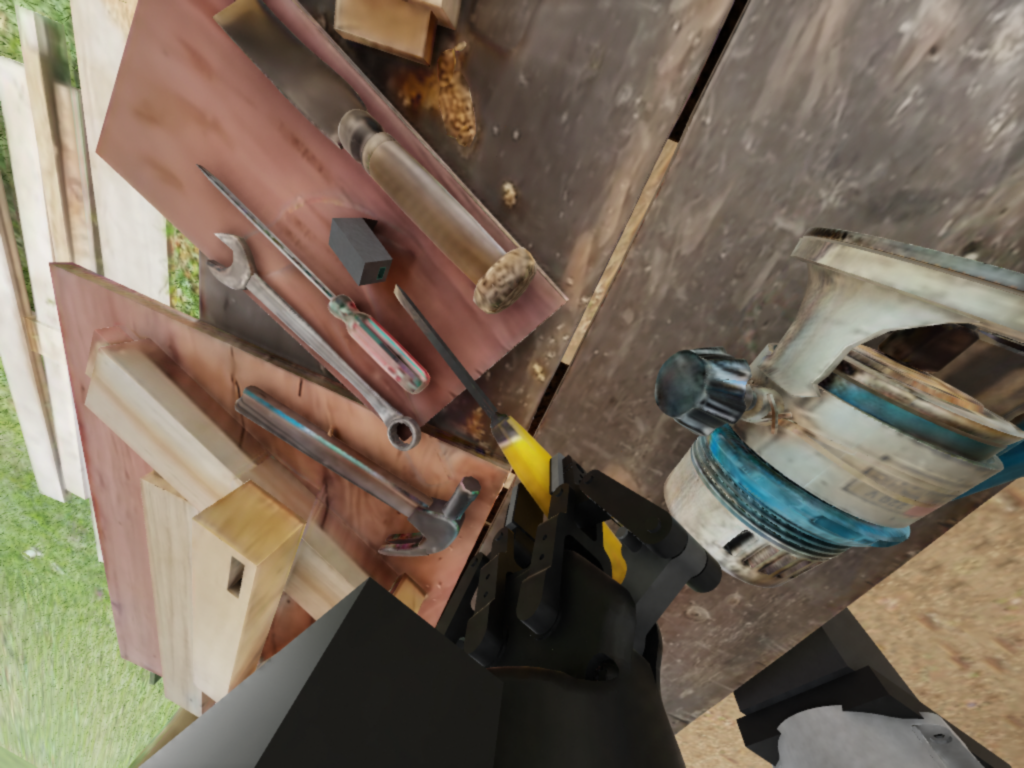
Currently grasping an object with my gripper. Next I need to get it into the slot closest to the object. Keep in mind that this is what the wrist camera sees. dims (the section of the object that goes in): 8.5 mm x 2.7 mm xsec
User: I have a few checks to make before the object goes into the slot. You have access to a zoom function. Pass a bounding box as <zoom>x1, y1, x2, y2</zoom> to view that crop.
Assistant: <zoom>350, 250, 450, 350</zoom>
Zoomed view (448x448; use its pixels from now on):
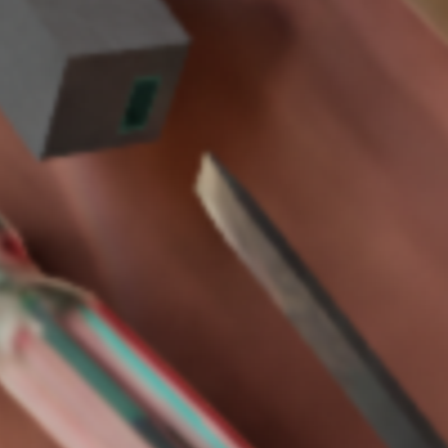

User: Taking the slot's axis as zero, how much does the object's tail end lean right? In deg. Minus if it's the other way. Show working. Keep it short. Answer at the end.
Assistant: Leading end at (202,170)
30 mm back along its center line: (319,321)
If it were straight, that would be at (314,324)
The difference has a component of 5.8 px right
At about 6.77 px/mm, that's 5.8 / 6.77 = 0.9 mm
Its tail end leans asin(0.9 / 30) = 2° that way, so its leading end points left
Answer: 2

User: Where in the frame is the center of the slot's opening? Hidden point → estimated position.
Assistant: (140,104)

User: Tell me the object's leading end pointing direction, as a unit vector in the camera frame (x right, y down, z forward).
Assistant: [-0.62, -0.78, 0.10]

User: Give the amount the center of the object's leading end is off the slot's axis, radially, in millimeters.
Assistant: 2.4 mm
